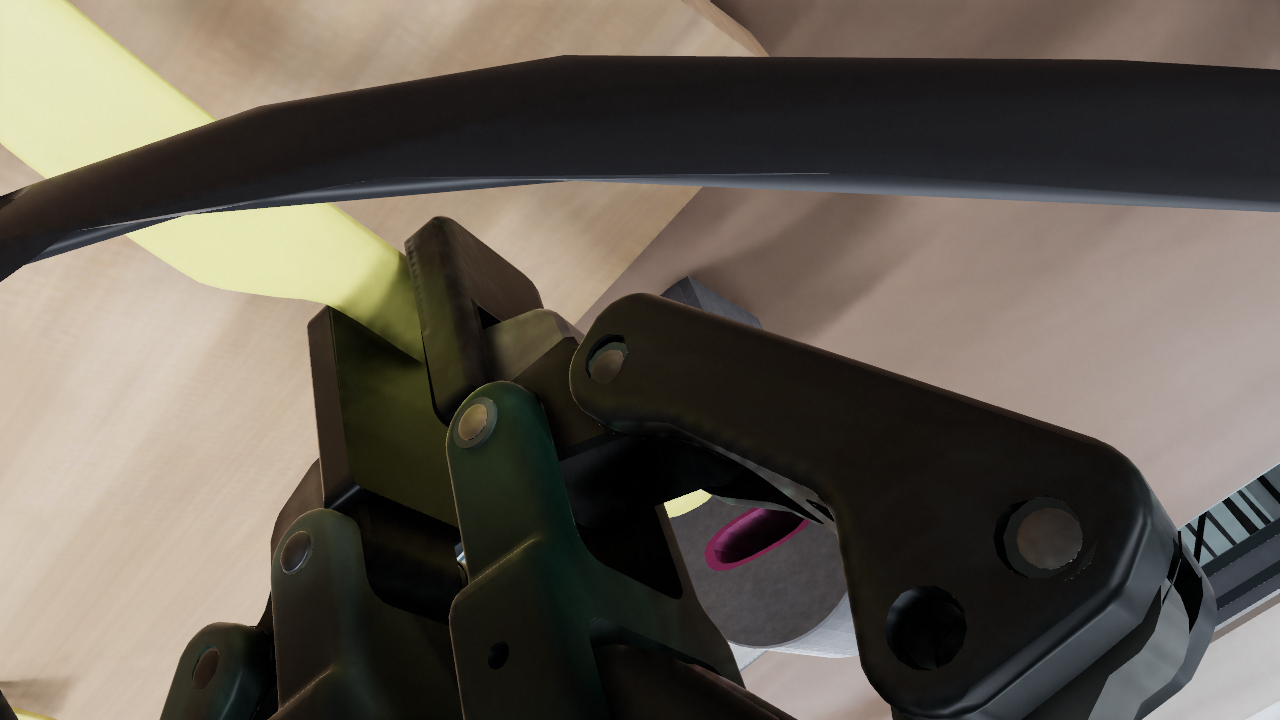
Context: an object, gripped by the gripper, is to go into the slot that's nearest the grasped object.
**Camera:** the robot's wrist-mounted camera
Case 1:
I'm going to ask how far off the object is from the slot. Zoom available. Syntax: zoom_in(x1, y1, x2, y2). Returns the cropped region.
zoom_in(650, 400, 880, 630)
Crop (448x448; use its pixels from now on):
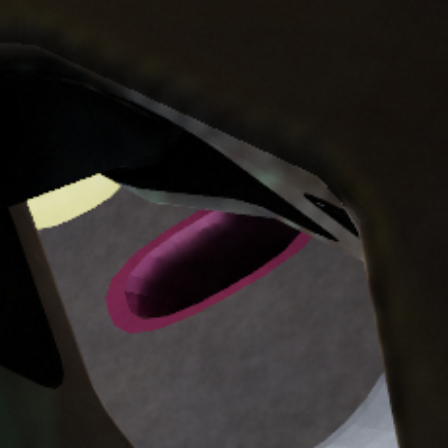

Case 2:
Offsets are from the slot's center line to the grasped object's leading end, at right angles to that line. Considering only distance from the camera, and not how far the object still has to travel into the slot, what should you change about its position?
Move it closer to the camera

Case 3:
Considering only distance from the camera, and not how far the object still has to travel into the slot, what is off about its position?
It is too far from the camera

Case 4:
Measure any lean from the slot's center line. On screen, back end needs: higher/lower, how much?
Lower, 11°

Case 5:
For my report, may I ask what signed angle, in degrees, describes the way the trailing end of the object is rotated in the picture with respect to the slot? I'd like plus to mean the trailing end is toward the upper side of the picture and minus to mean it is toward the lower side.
+11°

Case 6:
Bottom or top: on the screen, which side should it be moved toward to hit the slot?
bottom

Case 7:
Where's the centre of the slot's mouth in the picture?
(213, 252)

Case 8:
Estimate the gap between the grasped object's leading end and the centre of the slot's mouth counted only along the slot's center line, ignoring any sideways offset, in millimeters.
22

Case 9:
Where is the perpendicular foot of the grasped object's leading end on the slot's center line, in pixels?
(106, 221)

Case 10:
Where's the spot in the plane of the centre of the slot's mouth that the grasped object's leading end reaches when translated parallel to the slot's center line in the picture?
(193, 235)
